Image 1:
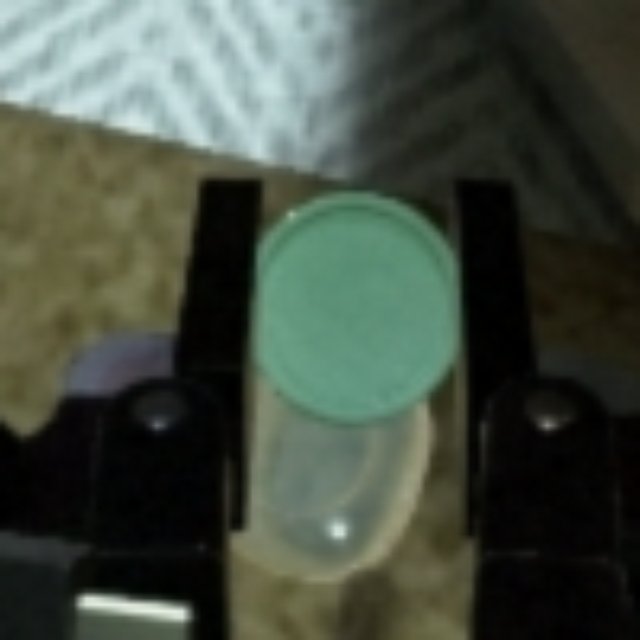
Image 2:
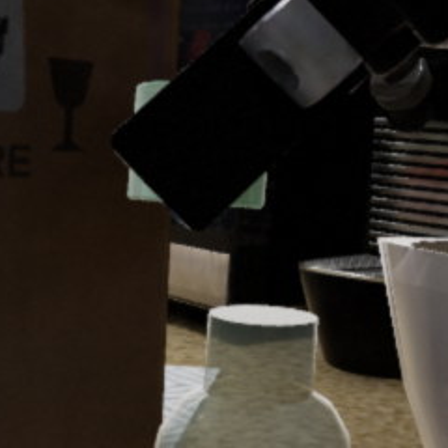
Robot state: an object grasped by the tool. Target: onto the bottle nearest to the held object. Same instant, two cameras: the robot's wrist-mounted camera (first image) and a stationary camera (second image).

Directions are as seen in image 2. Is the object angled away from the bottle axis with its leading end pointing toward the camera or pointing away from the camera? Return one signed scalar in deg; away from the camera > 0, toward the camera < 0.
-4

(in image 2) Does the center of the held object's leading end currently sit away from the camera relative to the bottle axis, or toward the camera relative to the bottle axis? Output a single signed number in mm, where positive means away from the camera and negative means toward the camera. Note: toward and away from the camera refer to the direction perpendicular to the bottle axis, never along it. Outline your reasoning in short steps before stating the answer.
Leading end at [196, 203], bottle at [263, 314]
Gap along the axis ≈ 18.1 mm
Pushed straight on, it lands at [188, 304]
Its miss has a component of 6.7 px away from the camera
Scale that way ≈ 0.99 px/mm
Offset = 6.7 / 0.99 = 6.8 mm
=> 6.8
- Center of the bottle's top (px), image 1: [296, 436]
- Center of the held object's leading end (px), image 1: [352, 322]
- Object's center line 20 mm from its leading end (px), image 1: [353, 305]
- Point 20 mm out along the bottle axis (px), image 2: [271, 200]
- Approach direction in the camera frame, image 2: [-0.07, 1.00, -0.03]
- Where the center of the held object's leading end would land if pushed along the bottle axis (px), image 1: [361, 337]

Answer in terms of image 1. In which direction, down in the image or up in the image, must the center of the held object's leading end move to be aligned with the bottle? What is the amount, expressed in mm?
Down, 12.3 mm

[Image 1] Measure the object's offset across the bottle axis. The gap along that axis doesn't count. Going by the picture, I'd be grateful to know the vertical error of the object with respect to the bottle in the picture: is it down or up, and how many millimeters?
Up, 12.3 mm

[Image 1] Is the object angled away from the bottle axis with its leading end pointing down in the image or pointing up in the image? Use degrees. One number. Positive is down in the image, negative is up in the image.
-1
